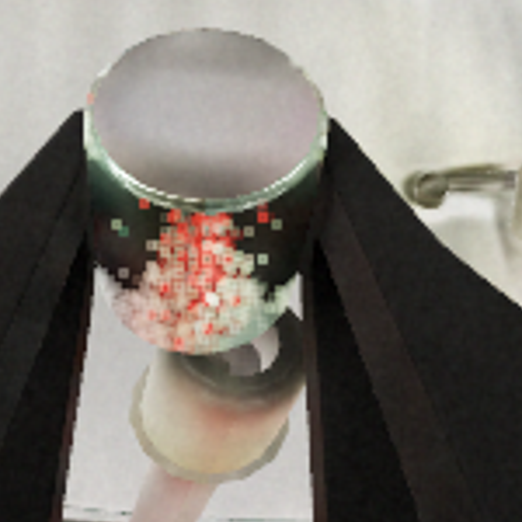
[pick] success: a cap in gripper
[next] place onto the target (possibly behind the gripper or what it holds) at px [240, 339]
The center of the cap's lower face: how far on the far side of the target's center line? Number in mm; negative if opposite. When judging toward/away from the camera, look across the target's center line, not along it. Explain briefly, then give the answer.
Lower end at (197, 266), target at (240, 339)
Gap along the axis ≈ 4.0 mm
Pushed straight on, it lands at (193, 280)
Its miss has a component of 41.3 px away from the camera
Scale that way ≈ 6.56 px/mm
Offset = 41.3 / 6.56 = 6.3 mm
Answer: 6.3
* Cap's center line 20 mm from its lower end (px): (202, 177)
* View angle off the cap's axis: 31 degrees
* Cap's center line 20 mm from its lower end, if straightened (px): (221, 179)
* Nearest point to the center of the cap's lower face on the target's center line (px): (246, 325)
